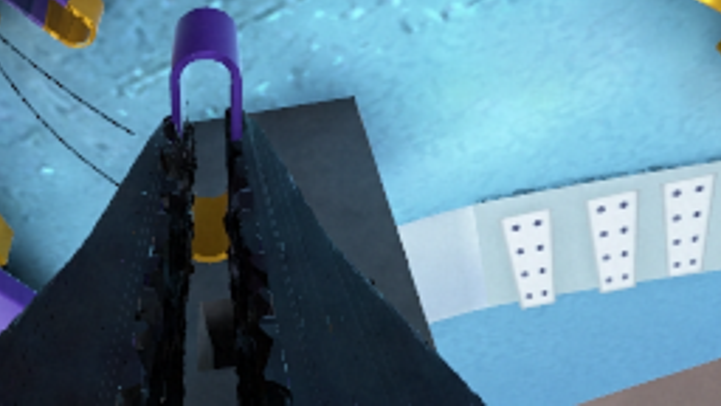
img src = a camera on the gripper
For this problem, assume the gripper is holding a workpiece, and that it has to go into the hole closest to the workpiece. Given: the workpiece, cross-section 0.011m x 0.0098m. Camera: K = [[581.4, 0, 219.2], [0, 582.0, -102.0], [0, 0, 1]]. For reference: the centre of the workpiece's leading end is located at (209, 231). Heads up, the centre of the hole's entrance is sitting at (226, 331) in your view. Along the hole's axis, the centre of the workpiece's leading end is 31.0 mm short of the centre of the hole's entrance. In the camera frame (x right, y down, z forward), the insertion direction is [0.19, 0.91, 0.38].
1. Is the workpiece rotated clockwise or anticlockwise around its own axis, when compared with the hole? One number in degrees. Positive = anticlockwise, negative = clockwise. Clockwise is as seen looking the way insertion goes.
0
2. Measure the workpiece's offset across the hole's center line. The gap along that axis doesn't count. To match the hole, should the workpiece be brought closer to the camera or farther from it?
Farther
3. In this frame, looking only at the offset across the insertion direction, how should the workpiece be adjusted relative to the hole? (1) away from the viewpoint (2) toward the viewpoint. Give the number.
1
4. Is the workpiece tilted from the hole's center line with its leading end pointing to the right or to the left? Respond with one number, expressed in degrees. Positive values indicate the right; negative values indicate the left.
-10
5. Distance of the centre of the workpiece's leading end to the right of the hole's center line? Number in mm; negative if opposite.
2.1
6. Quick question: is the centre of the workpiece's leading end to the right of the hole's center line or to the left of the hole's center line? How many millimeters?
2.1 mm right
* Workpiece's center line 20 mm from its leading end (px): (207, 138)
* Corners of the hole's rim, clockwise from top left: (198, 302), (252, 295), (257, 363), (197, 371)
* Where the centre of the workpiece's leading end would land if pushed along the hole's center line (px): (242, 346)
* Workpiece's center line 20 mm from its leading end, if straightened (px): (183, 141)
